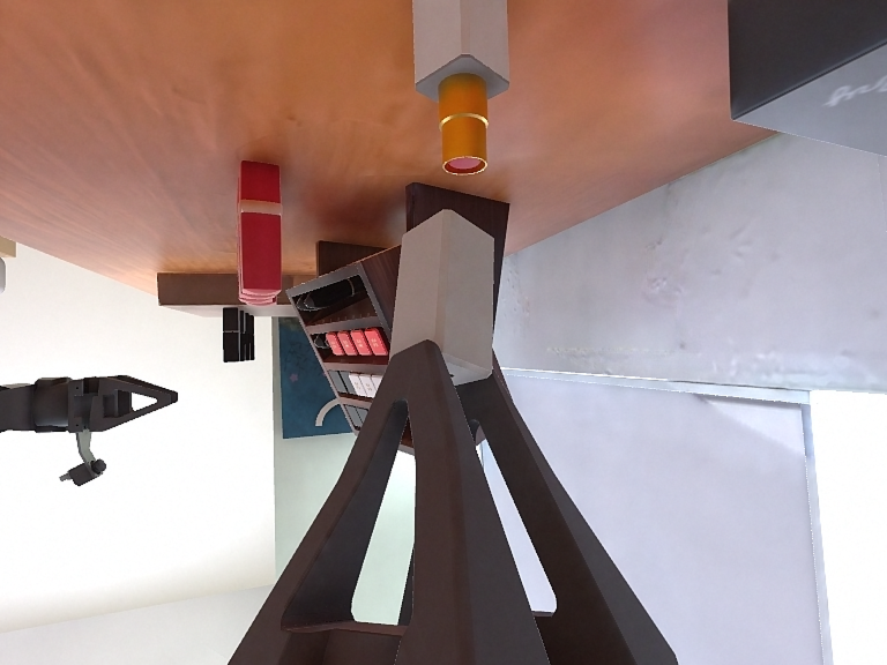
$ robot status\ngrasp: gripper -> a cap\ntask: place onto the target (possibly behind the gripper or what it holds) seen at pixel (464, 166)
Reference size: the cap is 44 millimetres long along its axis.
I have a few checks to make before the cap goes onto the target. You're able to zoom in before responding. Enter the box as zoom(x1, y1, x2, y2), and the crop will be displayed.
zoom(310, 60, 590, 340)
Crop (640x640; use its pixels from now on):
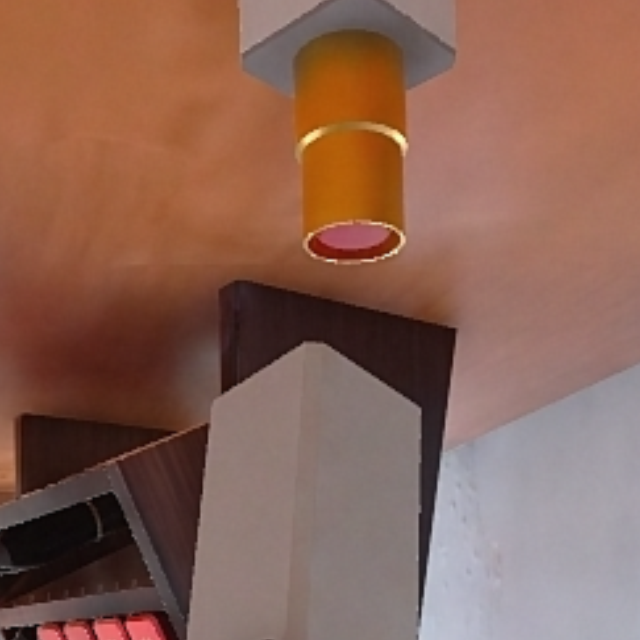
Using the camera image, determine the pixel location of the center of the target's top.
x=354, y=243
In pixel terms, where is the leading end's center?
x=316, y=409
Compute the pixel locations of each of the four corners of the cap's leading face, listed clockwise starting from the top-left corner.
x=204, y=406, x=314, y=336, x=428, y=413, x=317, y=469
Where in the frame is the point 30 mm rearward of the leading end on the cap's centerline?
x=303, y=614
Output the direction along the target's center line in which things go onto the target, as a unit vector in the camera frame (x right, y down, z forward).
[-0.03, -1.00, 0.04]
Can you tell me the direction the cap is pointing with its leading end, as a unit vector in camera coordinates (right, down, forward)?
[0.06, -0.92, 0.39]
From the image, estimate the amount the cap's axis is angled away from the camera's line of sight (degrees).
55 deg
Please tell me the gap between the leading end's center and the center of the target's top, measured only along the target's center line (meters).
0.0199 m
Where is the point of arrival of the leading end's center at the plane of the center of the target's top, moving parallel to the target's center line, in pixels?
x=311, y=263
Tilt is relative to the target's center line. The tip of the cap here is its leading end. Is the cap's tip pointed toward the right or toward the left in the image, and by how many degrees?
Toward the right, 4°
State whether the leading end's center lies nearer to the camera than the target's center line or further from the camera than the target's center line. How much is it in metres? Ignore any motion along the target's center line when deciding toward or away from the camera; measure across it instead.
further, 0.0062 m
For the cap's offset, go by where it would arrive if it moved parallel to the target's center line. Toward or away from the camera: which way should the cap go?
Toward the camera
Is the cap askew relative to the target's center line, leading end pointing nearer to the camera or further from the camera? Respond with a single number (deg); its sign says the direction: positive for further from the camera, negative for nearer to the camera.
21
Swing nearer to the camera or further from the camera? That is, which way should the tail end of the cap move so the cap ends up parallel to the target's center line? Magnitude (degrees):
further, 21 deg
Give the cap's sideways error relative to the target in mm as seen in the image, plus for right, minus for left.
-5.7 mm
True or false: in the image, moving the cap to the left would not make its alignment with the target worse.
False
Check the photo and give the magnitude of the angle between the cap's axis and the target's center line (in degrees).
22 deg
